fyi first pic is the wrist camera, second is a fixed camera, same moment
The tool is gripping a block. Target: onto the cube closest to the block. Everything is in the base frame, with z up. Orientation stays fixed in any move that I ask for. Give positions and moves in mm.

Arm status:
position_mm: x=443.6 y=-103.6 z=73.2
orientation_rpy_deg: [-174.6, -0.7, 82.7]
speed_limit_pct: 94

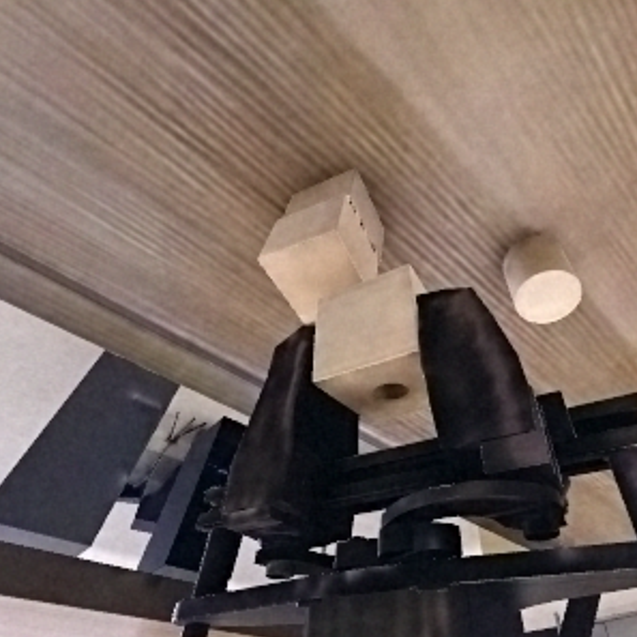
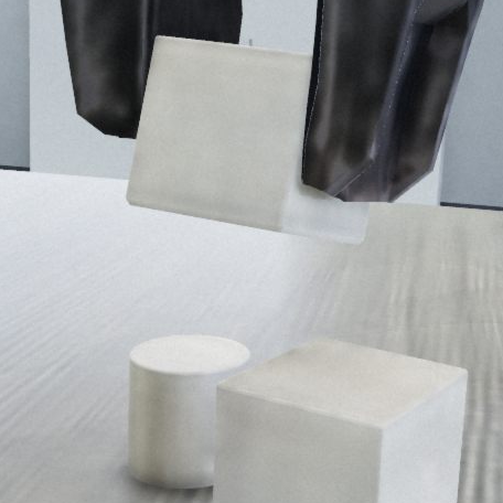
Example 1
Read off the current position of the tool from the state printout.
x=443.6 y=-103.6 z=73.2

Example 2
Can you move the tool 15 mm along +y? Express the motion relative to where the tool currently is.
x=0.0 y=15.0 z=0.0
